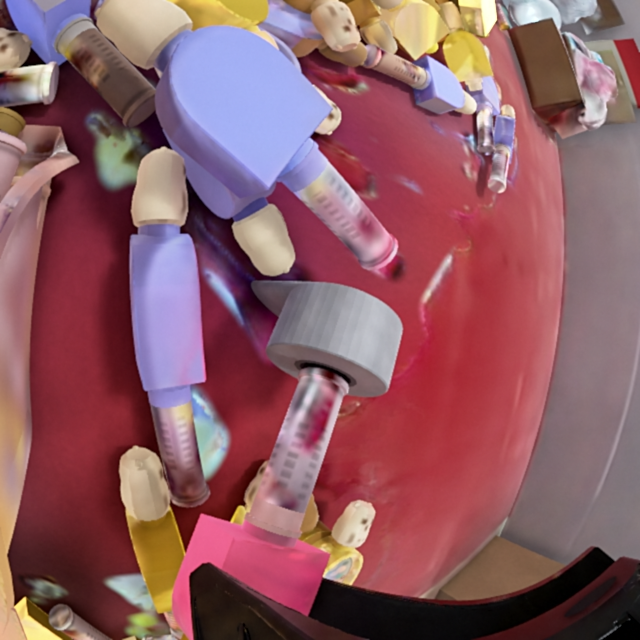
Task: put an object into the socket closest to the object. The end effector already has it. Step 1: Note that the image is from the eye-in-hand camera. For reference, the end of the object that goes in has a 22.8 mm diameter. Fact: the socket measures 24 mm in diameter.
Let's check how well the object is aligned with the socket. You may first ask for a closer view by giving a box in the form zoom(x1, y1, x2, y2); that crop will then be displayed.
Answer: zoom(180, 290, 460, 570)
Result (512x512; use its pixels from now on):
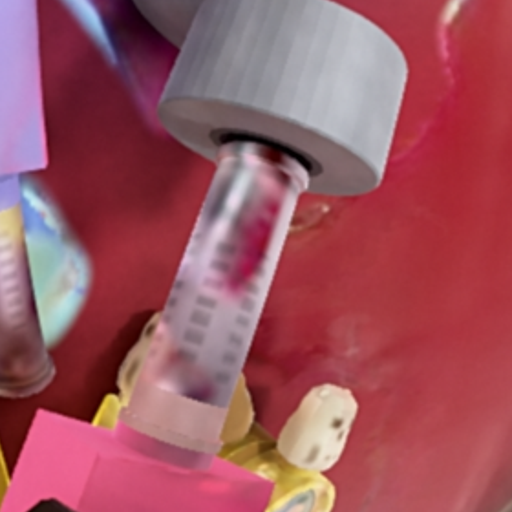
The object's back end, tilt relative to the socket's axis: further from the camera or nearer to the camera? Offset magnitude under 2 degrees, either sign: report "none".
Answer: nearer
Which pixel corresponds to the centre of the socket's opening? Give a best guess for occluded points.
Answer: x=265, y=154
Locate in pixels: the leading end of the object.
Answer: x=263, y=162
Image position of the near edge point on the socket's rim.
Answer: x=270, y=139
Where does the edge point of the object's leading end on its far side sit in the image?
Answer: x=258, y=177
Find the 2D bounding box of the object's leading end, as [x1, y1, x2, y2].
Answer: [218, 139, 309, 183]
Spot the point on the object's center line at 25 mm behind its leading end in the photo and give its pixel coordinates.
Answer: x=231, y=258
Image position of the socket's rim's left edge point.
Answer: x=218, y=137
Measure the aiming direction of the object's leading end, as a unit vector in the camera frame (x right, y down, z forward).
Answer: [0.30, -0.81, 0.51]
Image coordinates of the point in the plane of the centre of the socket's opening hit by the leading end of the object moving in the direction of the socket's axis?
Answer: x=266, y=154
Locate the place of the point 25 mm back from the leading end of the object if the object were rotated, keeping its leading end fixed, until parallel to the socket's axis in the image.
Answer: x=230, y=259
